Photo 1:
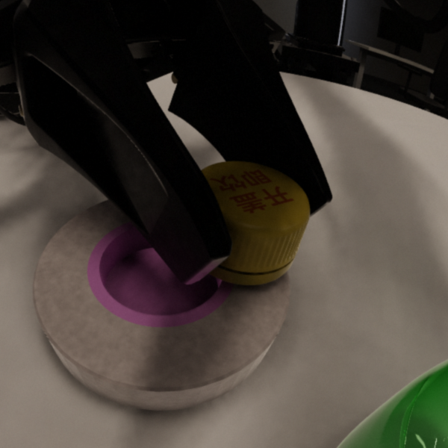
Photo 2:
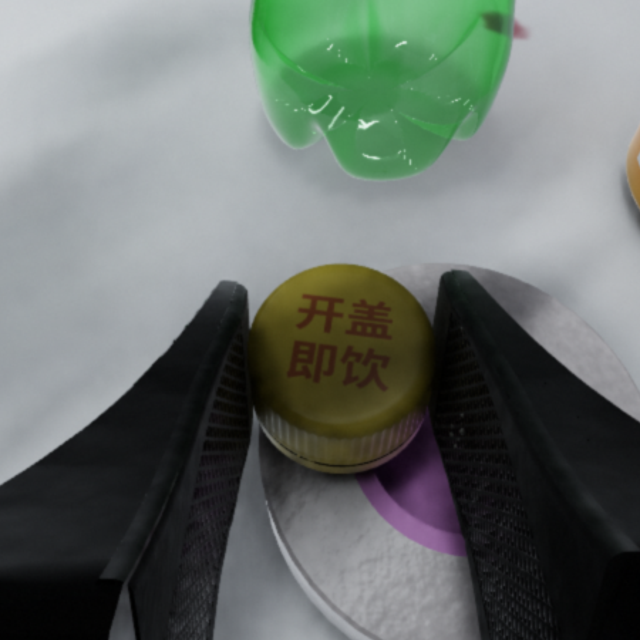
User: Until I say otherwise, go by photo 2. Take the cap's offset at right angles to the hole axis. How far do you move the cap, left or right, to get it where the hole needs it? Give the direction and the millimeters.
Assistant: 21.6 mm right
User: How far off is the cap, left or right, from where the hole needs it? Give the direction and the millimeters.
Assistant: 21.6 mm left
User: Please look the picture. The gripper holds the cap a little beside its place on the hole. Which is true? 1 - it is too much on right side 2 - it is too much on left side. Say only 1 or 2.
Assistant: 2
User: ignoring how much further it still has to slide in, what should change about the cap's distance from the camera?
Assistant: make it closer
